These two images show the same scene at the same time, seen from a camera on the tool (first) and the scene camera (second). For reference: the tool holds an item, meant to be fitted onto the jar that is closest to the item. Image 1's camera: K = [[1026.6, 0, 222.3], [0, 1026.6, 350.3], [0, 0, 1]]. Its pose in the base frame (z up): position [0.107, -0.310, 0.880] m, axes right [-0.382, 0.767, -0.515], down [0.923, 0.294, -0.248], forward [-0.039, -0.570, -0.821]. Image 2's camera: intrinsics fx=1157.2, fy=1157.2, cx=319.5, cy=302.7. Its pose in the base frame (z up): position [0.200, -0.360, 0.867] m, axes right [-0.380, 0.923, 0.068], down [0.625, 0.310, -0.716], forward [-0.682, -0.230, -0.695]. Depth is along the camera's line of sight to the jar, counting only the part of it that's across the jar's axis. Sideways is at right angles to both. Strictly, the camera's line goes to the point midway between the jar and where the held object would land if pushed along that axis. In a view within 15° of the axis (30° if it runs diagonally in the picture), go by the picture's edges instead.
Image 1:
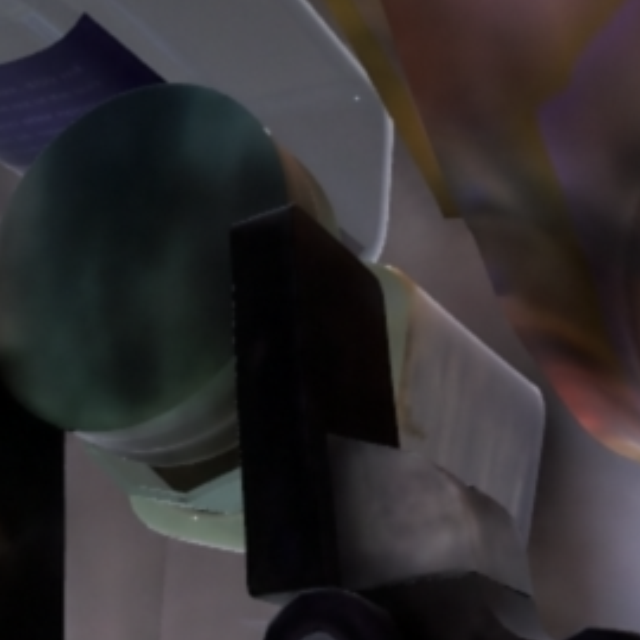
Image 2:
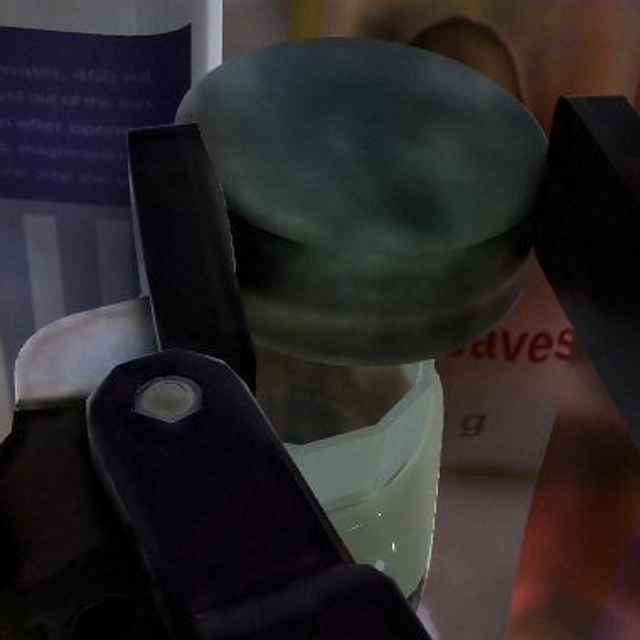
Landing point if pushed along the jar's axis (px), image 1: [227, 317]

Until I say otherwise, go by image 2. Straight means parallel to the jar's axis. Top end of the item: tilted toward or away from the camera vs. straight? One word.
away

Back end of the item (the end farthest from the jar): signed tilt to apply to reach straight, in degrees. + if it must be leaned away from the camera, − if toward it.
-3°
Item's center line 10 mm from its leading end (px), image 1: [144, 267]
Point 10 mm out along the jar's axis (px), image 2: [287, 272]
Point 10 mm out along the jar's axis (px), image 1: [139, 346]
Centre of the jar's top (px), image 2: [283, 330]

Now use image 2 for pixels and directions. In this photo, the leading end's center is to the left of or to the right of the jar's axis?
Right

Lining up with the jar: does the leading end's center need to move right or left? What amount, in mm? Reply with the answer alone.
6.9 mm left
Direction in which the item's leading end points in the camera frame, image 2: [-0.09, 0.75, 0.65]
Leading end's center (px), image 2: [347, 239]
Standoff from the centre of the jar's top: 10.3 mm
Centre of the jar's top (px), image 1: [180, 364]
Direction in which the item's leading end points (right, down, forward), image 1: [0.49, 0.30, 0.82]
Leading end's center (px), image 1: [186, 295]
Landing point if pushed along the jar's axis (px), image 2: [340, 299]
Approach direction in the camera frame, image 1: [0.51, 0.25, 0.82]

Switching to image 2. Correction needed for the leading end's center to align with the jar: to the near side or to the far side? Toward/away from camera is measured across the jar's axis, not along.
Near side

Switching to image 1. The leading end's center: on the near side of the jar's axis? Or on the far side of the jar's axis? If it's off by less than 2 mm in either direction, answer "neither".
Near side

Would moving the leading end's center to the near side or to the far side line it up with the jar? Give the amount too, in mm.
3.8 mm to the far side

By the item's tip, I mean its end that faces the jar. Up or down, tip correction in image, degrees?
Up 3°
